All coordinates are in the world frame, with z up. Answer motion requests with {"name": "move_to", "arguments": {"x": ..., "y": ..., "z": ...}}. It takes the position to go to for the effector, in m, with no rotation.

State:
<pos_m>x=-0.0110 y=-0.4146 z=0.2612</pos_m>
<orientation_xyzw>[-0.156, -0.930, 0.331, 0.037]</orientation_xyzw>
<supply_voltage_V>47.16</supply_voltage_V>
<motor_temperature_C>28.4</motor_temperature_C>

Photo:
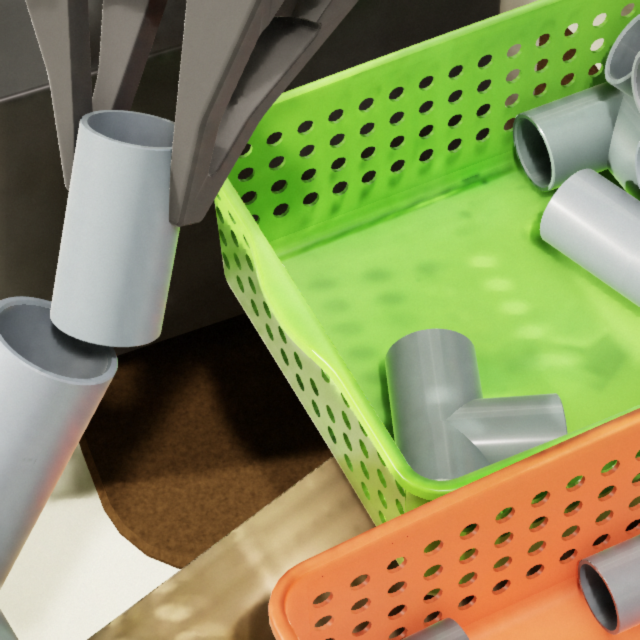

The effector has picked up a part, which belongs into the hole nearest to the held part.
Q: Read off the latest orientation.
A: [-0.156, -0.930, 0.331, 0.037]
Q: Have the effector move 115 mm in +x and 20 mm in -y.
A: {"name": "move_to", "arguments": {"x": 0.1040, "y": -0.4346, "z": 0.2612}}
